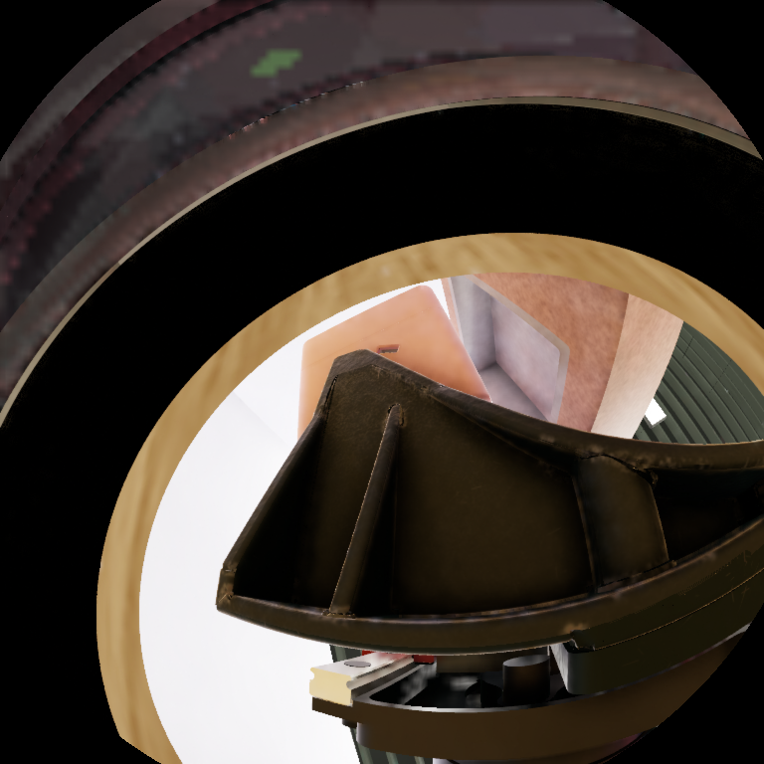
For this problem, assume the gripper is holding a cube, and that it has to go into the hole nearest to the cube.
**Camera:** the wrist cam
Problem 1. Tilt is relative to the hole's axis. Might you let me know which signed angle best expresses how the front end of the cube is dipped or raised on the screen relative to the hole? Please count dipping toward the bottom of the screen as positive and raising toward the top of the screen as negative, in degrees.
+3°
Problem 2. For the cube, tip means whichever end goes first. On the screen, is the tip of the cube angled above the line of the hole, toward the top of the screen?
No
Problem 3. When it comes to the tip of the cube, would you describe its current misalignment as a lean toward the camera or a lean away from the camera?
Toward
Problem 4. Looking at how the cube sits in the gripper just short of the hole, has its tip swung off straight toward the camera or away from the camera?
Its tip has swung 12° toward the camera.
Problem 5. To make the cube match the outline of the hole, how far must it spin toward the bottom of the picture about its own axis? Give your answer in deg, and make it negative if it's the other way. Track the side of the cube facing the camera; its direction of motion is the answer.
-2
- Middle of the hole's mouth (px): [499, 367]
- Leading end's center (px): [473, 378]
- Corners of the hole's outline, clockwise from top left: [447, 265], [560, 350], [539, 468], [469, 375]
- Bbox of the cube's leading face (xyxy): [429, 282, 508, 472]
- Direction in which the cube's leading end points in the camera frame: [0.89, -0.39, -0.21]
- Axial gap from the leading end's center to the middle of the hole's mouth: 11.3 mm
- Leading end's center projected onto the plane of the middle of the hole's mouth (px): [498, 366]
